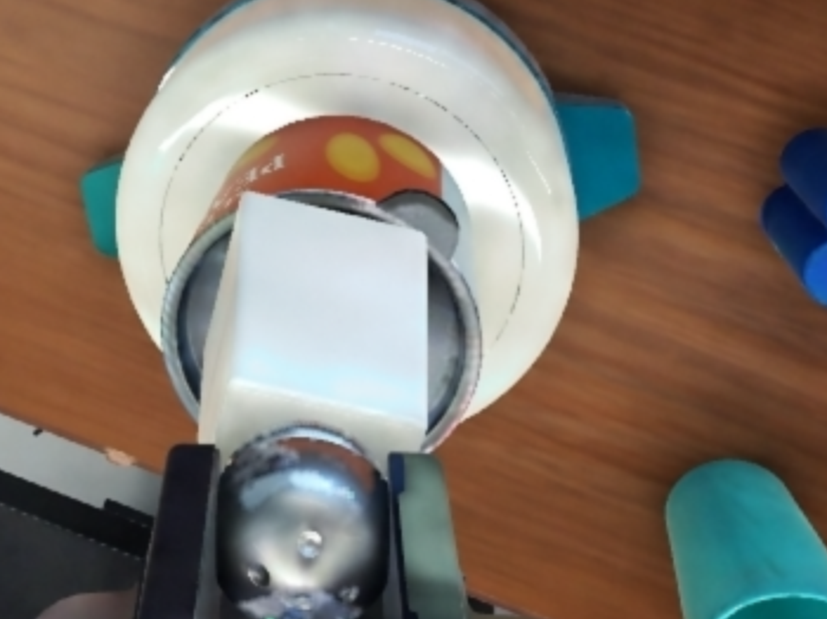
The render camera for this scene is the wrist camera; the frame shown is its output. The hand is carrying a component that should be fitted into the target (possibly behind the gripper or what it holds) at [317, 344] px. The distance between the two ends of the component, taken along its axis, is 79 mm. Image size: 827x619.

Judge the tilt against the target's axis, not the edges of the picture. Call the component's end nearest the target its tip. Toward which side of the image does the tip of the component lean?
Left
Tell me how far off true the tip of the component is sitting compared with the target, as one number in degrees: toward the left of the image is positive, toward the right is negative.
5°
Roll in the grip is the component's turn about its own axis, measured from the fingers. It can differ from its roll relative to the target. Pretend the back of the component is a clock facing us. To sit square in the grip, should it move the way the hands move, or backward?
It should move backward, 12°.
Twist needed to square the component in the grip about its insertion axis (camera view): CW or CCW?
CCW
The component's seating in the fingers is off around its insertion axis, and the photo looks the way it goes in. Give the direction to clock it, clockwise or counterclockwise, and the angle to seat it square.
counterclockwise, 12°
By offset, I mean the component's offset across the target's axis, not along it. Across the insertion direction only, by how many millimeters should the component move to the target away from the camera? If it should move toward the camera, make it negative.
+14.5 mm
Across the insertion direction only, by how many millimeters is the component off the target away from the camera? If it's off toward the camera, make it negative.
-14.5 mm
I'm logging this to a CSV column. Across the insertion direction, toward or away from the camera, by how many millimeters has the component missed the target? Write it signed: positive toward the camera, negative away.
14.5
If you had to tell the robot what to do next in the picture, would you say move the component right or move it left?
I'd say move it right.
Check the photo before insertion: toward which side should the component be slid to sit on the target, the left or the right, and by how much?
The right, 3.2 mm
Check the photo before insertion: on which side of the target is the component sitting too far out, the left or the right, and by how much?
The left, 3.2 mm
